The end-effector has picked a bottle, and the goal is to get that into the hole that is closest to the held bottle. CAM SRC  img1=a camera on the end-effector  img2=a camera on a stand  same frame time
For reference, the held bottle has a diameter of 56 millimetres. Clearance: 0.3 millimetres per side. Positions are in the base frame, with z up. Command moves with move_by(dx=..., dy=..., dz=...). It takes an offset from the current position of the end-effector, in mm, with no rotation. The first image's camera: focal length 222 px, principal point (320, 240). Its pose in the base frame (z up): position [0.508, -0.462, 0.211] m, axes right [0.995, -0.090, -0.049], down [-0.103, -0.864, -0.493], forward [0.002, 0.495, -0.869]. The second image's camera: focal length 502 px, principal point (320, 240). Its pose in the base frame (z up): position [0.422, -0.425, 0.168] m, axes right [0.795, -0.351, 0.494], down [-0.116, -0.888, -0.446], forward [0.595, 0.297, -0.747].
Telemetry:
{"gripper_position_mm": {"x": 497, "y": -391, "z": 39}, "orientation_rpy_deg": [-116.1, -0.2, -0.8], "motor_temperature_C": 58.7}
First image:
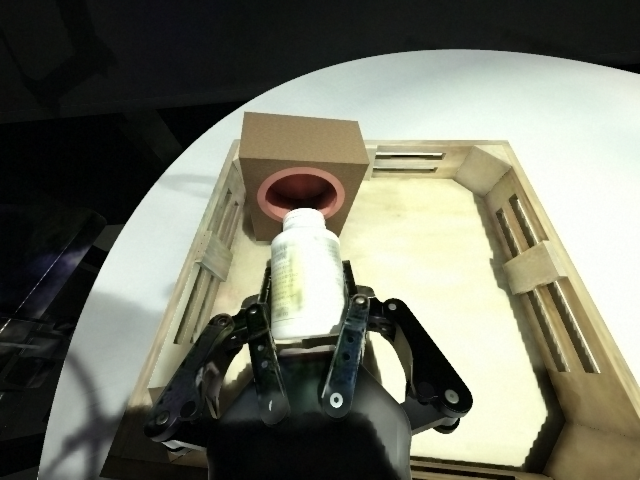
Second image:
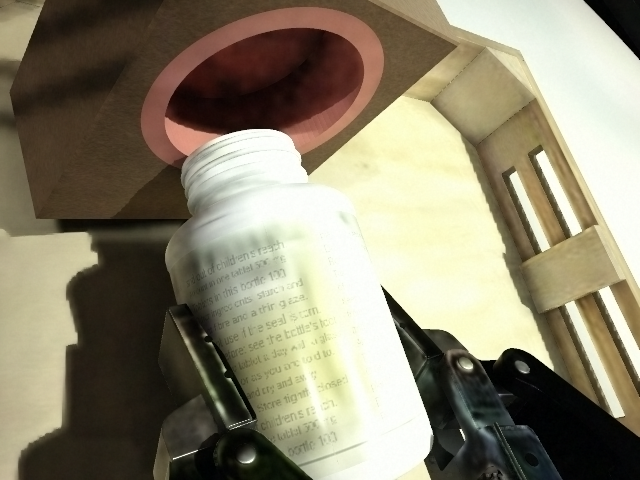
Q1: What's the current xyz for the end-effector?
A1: {"x": 497, "y": -391, "z": 39}
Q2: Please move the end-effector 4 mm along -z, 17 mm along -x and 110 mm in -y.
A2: move_by(dx=-17, dy=-110, dz=-4)
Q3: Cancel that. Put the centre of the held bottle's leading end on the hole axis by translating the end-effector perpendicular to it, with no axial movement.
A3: move_by(dx=1, dy=0, dz=22)
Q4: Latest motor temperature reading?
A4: 58.7 C
